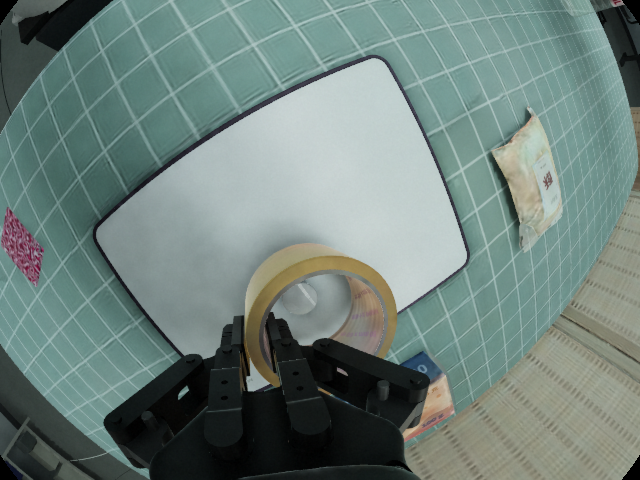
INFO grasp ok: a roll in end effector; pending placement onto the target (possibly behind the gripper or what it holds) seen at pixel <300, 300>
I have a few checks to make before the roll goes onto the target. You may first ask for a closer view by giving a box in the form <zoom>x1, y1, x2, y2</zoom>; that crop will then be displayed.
<zoom>220, 230, 410, 420</zoom>
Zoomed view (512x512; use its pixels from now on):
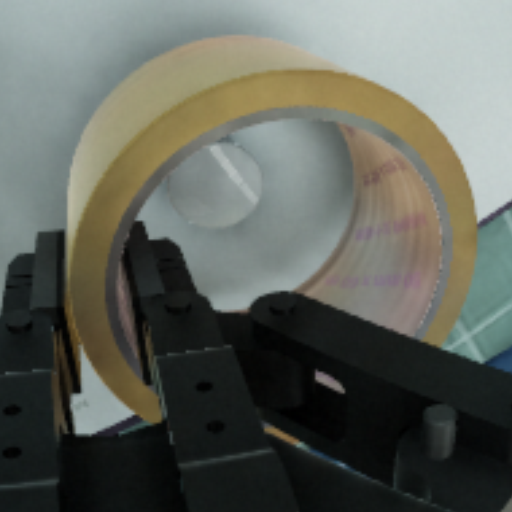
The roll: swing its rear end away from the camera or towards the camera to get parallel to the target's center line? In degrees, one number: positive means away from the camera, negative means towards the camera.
6
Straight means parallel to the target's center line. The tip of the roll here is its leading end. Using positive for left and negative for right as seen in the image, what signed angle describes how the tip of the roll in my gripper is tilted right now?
6°
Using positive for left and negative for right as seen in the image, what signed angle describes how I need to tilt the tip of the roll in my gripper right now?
-6°
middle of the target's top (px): [217, 190]
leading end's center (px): [233, 198]
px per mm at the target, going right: 3.3
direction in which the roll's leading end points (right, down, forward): [-0.26, -0.11, 0.96]
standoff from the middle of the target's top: 8 mm
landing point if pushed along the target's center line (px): [230, 185]
